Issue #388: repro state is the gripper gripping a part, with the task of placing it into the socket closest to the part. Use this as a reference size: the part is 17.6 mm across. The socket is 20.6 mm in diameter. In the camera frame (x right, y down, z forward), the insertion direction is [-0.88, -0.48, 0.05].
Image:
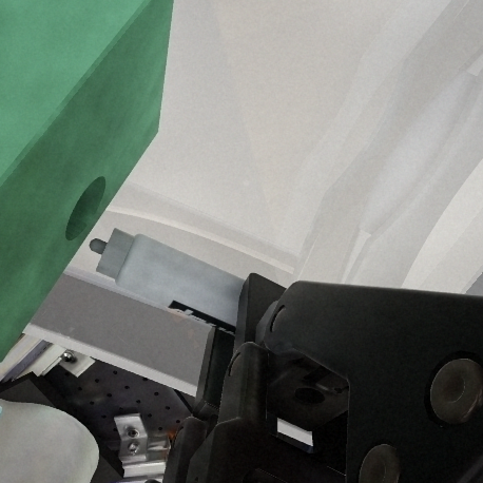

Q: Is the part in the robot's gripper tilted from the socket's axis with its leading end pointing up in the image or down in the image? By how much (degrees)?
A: down, 5°

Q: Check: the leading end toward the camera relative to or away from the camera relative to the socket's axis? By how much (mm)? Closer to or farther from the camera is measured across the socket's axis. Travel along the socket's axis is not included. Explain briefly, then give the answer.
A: Leading end at [89, 242], socket at [86, 208]
Gap along the axis ≈ 3.6 mm
Pushed straight in, it lands at [79, 236]
Its miss has a component of 7.8 px away from the camera
Scale that way ≈ 0.96 px/mm
Offset = 7.8 / 0.96 = 8.1 mm
=> away, 8.1 mm

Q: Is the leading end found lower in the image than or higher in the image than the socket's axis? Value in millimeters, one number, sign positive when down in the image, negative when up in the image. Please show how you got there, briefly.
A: Leading end at [89, 242], socket at [86, 208]
Gap along the axis ≈ 3.6 mm
Pushed straight in, it lands at [79, 236]
Its miss has a component of 27.9 px down in the image
Scale that way ≈ 3.43 px/mm
Offset = 27.9 / 3.43 = 8.1 mm
=> 8.1

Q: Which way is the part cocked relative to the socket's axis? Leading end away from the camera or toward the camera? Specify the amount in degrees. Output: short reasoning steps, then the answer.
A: If it were straight, the part would be seen about 76° from end-on
It's seen about 87° from end-on
Its back end leans 87 - 76 = 11° away from the camera, so its leading end points toward the camera
=> toward, 11°

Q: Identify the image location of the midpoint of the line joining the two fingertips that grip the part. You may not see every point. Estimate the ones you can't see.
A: [260, 317]

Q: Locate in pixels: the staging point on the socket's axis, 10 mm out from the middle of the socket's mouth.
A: [117, 225]

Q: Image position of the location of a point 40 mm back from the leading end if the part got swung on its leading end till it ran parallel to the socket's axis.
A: [206, 307]

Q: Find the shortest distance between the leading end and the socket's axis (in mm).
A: 11.5 mm
